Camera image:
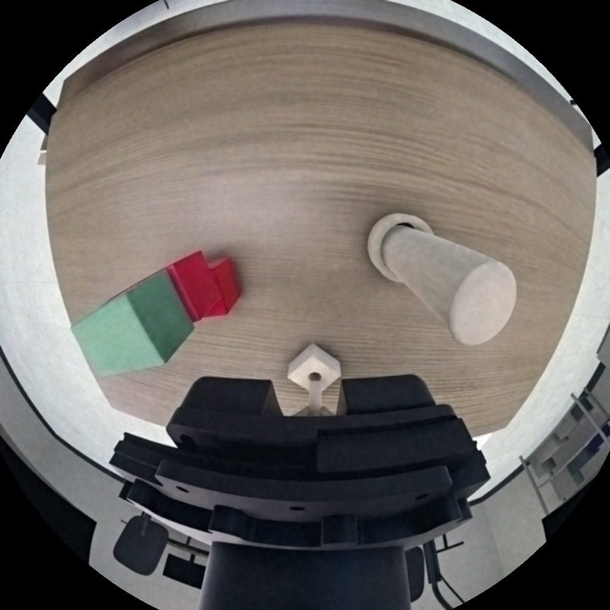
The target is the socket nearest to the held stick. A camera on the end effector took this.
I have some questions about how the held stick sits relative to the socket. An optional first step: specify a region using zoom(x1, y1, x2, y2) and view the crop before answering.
zoom(260, 340, 360, 440)
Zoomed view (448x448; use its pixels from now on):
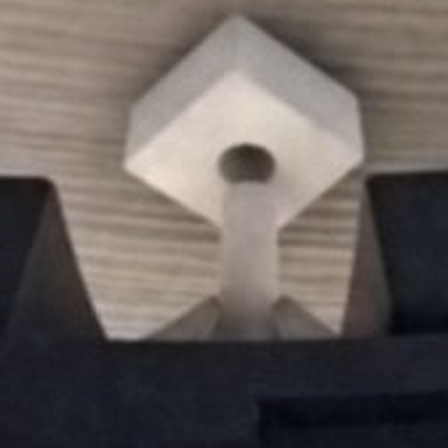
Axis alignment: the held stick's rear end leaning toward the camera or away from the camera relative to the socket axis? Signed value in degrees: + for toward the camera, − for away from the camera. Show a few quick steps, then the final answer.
If it were straight, the held stick would be seen about 44° from end-on
It's seen about 46° from end-on
Its rear end leans 46 - 44 = 2° away from the camera, so its leading end points toward the camera
=> -2
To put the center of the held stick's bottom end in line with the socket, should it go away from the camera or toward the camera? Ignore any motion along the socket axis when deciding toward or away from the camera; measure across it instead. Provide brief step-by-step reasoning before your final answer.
Leading end at (249, 198), socket at (246, 167)
Gap along the axis ≈ 3.5 mm
Pushed straight in, it lands at (249, 184)
Its miss has a component of 17.1 px away from the camera
Scale that way ≈ 4.29 px/mm
Offset = 17.1 / 4.29 = 4.0 mm
=> Toward
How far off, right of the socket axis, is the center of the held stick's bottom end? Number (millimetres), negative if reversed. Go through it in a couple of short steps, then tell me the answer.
Leading end at (249, 198), socket at (246, 167)
Gap along the axis ≈ 3.5 mm
Pushed straight in, it lands at (249, 184)
Its miss has a component of 2.9 px right
Scale that way ≈ 5.97 px/mm
Offset = 2.9 / 5.97 = 0.5 mm
=> 0.5
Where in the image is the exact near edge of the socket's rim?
(247, 146)
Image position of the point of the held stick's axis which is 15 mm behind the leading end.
(248, 266)
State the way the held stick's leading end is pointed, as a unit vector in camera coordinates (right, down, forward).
[0.04, -0.44, 0.90]
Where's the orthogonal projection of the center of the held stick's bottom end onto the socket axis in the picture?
(246, 181)
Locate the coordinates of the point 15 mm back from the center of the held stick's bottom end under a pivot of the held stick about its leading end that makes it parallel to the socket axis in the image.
(248, 264)
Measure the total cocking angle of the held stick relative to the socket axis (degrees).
2
